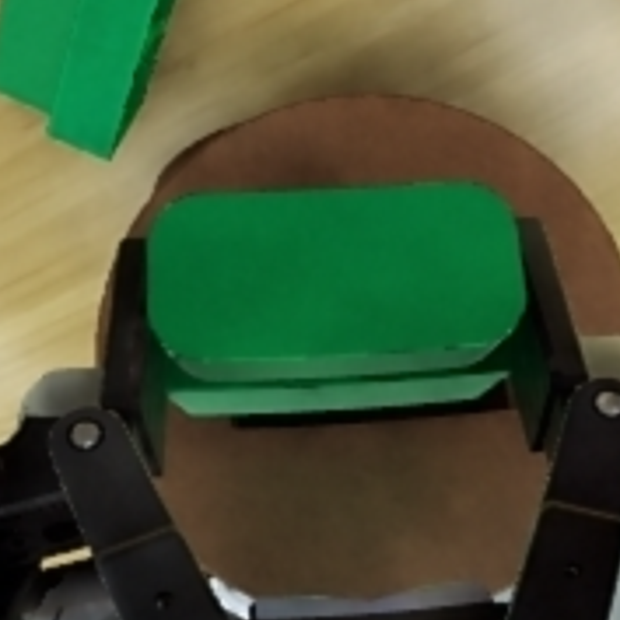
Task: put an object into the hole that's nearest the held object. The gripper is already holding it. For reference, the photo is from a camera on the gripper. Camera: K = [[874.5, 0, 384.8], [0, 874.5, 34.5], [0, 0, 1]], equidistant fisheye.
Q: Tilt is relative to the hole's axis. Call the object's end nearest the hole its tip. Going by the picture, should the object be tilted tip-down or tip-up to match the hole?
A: tip-up

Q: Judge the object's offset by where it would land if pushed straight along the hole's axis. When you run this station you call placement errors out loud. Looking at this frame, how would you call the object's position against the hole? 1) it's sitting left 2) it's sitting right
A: 1

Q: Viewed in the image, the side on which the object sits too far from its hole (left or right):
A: Left

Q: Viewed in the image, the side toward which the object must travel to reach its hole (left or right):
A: Right
